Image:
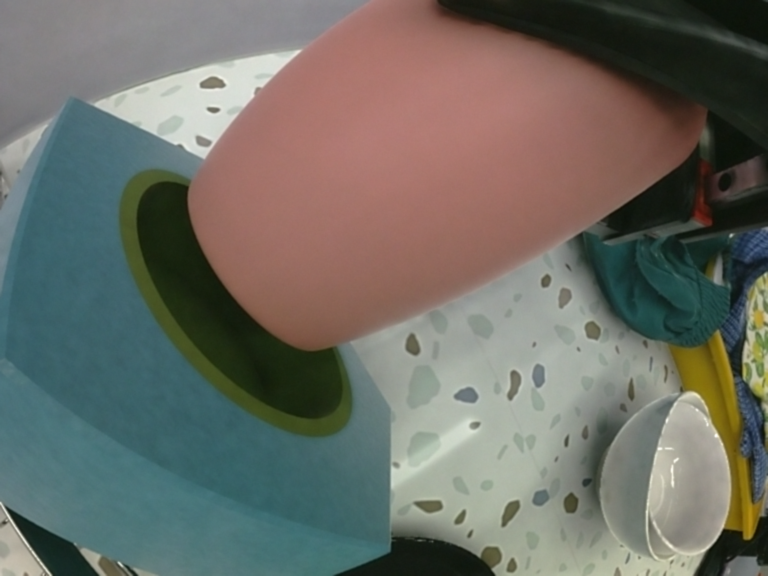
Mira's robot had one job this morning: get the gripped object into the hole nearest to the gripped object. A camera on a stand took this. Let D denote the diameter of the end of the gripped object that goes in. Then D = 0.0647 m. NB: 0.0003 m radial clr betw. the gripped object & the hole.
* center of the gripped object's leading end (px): (260, 261)
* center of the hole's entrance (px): (252, 289)
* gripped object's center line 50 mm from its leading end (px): (431, 142)
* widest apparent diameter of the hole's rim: 291 px
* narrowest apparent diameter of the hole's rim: 116 px
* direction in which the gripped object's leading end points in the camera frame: [-0.83, 0.55, 0.09]
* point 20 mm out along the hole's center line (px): (319, 234)
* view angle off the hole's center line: 69 deg
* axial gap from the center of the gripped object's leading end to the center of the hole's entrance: 3 mm
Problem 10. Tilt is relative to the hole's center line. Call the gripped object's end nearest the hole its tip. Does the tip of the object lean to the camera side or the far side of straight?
It leans to the far side, by 2°.
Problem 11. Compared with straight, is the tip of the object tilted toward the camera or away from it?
The tip is tilted 2° away from the camera.
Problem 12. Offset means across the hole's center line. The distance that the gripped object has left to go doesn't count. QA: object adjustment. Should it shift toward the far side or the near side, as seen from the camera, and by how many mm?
Near side, 8 mm
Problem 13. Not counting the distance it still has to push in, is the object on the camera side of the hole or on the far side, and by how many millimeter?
On the far side, 8 mm.
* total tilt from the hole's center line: 4 deg
